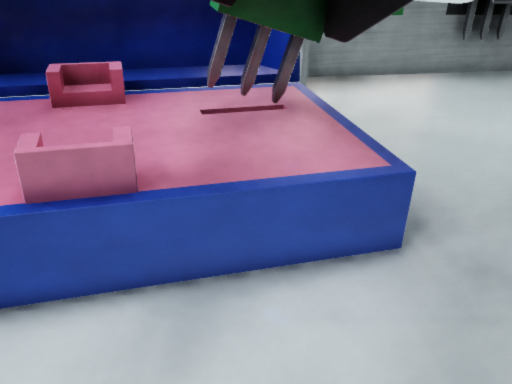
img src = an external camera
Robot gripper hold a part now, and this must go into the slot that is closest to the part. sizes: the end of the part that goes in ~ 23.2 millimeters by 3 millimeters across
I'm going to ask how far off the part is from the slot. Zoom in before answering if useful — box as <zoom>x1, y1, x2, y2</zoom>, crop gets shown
<zoom>150, 0, 310, 160</zoom>
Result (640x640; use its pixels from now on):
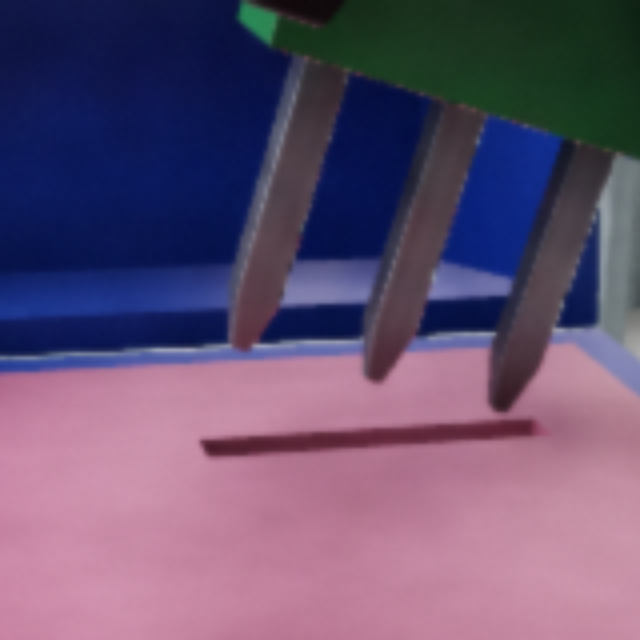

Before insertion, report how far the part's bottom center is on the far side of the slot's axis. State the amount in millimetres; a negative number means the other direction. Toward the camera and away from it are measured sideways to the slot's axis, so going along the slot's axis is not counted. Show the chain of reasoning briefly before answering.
Bottom at (371, 380), slot at (377, 437)
Gap along the axis ≈ 3.5 mm
Pushed straight in, it lands at (371, 427)
Its miss has a component of 9.7 px further from the camera
Scale that way ≈ 4.45 px/mm
Offset = 9.7 / 4.45 = 2.2 mm
Answer: 2.2

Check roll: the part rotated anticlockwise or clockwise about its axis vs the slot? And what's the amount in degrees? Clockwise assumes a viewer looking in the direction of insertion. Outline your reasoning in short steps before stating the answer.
Across its bottom, its midline runs from (227, 346) to (507, 413)
Matched to the slot, that would run from (226, 344) to (508, 414)
So it's rolled about 2° anticlockwise
Answer: 2 degrees anticlockwise

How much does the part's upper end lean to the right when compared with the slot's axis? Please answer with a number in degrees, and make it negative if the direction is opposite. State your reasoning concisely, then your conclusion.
Bottom at (371, 380)
20 mm back along its center line: (462, 99)
If it were straight, that would be at (375, 85)
The difference has a component of 87.3 px to the right
At about 15.06 px/mm, that's 87.3 / 15.06 = 5.8 mm
Its upper end leans asin(5.8 / 20) = 17° that way, so its bottom points to the left
Answer: 17

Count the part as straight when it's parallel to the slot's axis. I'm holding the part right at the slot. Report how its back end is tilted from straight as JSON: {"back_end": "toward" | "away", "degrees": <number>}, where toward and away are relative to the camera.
{"back_end": "away", "degrees": 2}

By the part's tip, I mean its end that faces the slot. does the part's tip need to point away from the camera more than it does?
yes
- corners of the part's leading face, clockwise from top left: (224, 341), (502, 408), (511, 417), (230, 350)
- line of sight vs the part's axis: 76 degrees
